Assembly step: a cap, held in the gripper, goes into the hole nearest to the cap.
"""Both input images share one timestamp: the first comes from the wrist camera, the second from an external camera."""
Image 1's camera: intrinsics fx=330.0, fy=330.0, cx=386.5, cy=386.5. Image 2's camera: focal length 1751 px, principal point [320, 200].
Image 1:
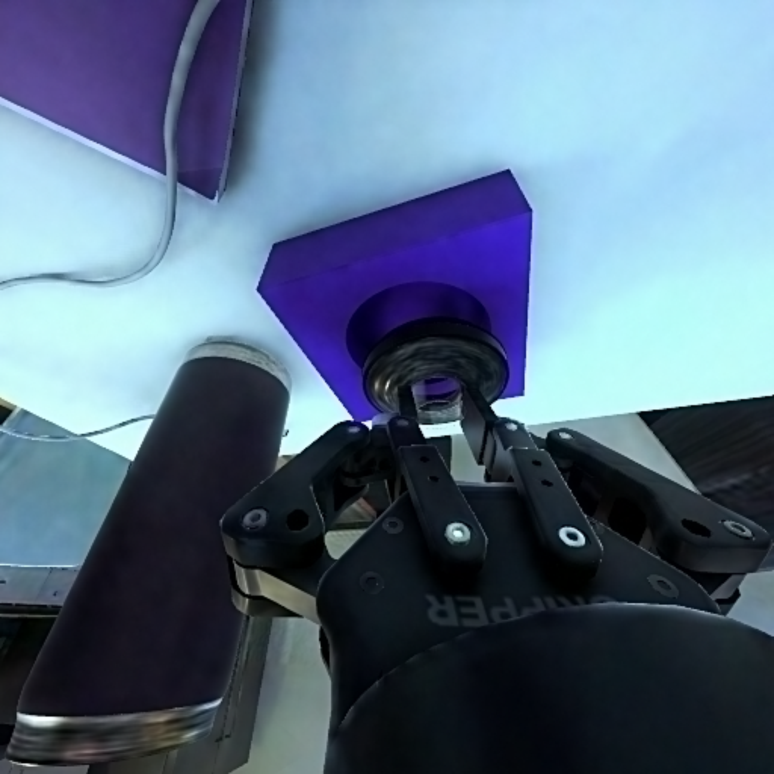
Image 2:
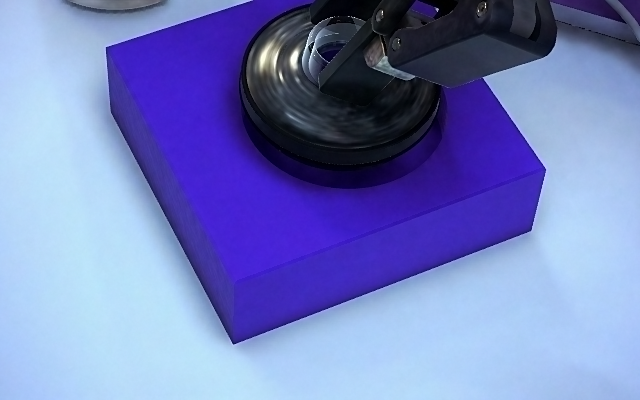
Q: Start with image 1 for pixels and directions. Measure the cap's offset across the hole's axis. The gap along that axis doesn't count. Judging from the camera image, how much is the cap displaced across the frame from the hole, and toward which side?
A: 6.9 mm toward the right
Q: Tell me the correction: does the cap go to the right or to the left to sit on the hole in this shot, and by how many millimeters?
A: To the left, 6.9 millimeters
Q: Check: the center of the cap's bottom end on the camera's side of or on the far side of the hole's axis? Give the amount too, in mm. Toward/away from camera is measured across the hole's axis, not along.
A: 5.5 mm to the far side
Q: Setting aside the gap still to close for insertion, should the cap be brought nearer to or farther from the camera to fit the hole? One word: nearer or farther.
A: nearer
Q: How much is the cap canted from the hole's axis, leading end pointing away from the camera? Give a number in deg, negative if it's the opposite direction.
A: 1.4
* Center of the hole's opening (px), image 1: [417, 342]
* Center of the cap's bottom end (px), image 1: [432, 365]
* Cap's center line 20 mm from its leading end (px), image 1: [435, 393]
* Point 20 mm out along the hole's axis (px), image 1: [419, 369]
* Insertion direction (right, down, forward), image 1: [0.00, -0.80, 0.60]
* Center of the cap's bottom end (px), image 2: [338, 100]
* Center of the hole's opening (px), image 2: [344, 106]
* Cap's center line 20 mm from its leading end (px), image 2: [342, 66]
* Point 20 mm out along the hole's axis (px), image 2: [347, 73]
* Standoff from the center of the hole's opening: 13.2 mm
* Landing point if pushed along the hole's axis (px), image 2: [336, 121]
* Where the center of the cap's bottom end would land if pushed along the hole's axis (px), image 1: [430, 347]
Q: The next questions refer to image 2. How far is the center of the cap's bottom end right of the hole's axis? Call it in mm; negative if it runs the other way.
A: -2.5
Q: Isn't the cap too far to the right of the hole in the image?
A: No
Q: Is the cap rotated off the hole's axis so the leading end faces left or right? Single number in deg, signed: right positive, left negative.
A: -1.3
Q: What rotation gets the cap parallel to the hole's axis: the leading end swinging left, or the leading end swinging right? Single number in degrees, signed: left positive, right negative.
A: -1.3
